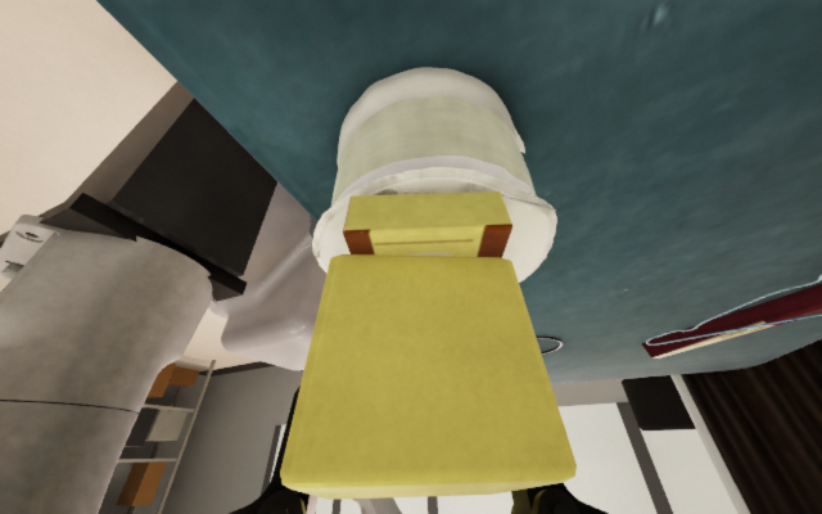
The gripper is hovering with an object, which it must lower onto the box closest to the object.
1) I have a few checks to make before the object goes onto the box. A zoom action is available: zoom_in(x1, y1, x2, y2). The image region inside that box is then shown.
zoom_in(210, 34, 690, 514)
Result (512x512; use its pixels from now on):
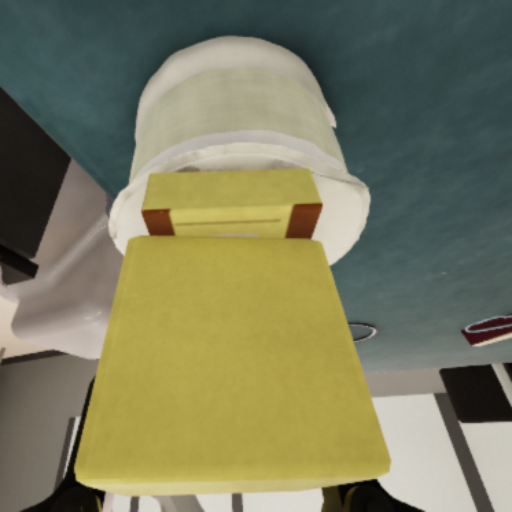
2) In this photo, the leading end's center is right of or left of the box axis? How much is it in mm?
6.7 mm left
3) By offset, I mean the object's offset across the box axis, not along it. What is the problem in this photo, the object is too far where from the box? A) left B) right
A
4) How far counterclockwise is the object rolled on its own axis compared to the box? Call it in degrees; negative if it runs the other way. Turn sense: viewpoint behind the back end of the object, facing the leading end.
-7
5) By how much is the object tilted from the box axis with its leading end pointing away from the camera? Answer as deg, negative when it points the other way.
7
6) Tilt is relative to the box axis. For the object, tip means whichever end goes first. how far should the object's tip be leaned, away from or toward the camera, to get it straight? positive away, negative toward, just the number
-7°
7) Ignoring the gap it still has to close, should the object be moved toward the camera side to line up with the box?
No
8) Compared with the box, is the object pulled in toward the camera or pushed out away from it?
Pulled in
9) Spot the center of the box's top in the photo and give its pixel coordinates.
(232, 288)
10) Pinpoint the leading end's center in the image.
(218, 287)
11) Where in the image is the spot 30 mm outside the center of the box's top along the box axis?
(236, 351)
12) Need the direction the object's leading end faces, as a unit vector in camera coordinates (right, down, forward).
[-0.02, -0.75, 0.66]
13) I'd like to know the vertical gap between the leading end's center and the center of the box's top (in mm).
4.7
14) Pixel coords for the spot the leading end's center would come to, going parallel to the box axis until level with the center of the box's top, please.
(218, 278)
